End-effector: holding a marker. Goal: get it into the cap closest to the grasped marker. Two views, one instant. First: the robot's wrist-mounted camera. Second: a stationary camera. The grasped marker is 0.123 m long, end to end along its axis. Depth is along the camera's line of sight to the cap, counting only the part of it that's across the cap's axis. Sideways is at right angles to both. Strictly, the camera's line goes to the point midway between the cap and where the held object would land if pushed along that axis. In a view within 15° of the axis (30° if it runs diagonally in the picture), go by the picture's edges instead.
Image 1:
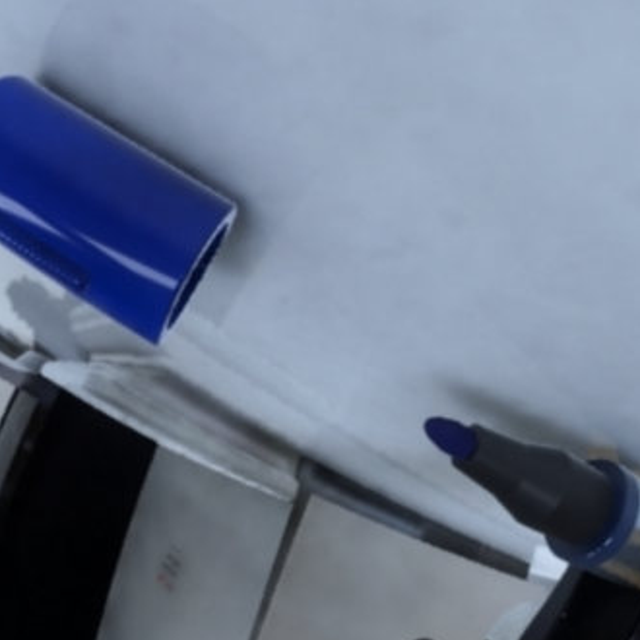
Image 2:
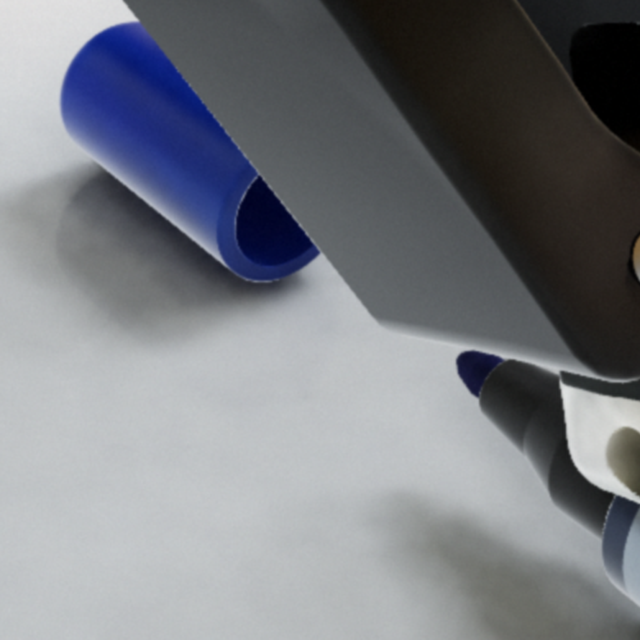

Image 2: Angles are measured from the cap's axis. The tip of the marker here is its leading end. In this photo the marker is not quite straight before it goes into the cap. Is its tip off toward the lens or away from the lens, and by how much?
Away from the lens, 1.5°
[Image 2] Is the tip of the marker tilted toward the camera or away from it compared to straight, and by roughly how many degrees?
Away from the camera, 1.5°
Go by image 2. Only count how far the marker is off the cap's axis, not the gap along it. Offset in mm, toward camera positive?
3.1 mm
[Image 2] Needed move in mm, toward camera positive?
-3.1 mm
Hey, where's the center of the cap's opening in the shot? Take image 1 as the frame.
(197,275)
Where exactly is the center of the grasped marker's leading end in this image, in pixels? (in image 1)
(425,422)
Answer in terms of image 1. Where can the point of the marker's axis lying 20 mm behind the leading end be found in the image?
(533,482)
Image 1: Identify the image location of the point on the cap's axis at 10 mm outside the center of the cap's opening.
(271,319)
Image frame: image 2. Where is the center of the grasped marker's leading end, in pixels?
(460,357)
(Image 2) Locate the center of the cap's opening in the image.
(287,209)
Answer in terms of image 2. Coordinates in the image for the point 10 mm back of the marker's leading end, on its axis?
(525,402)
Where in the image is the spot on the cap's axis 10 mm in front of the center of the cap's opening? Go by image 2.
(342,250)
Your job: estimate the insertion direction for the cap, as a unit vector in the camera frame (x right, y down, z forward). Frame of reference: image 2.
[-0.62, -0.44, 0.64]
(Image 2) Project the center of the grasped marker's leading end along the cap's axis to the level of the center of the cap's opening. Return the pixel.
(262,209)
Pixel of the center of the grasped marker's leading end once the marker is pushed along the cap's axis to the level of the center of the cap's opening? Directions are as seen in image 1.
(190,291)
